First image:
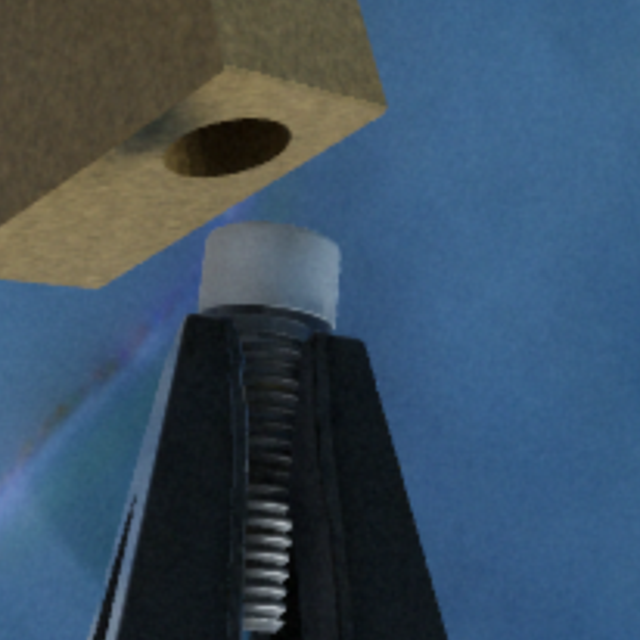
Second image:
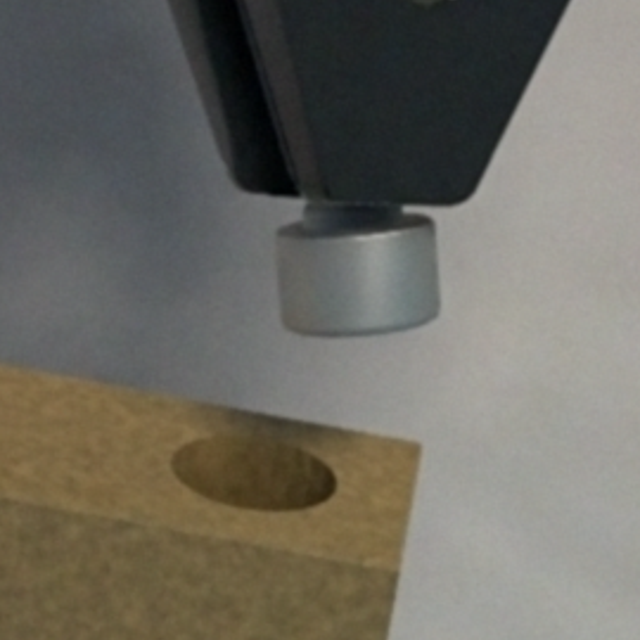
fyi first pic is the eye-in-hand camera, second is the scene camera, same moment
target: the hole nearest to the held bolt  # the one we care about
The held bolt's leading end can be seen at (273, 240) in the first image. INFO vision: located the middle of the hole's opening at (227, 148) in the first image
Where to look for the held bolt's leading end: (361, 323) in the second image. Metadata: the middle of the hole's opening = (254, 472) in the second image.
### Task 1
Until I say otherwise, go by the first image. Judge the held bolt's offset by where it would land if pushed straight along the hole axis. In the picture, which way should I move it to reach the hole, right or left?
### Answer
left

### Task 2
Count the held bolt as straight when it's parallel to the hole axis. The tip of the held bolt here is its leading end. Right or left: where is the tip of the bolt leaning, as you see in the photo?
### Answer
right

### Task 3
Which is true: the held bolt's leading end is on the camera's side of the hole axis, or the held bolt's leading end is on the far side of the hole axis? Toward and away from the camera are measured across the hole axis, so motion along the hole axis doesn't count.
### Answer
Camera's side

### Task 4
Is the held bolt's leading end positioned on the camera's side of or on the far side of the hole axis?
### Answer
Camera's side

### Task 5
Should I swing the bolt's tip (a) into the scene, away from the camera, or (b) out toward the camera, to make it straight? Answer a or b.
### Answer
a

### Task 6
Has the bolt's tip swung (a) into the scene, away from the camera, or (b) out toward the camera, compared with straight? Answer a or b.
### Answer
b
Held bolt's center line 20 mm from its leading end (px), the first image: (252, 461)
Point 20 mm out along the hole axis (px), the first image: (264, 334)
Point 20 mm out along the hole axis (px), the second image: (288, 242)
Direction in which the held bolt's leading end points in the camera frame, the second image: [0.08, 0.94, 0.32]
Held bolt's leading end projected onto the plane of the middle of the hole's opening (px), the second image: (336, 471)
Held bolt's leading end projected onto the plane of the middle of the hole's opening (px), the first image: (247, 116)

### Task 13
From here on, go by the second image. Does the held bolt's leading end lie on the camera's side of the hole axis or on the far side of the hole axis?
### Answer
Far side

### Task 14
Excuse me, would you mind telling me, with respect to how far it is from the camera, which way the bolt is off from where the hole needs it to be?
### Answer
Too far from the camera
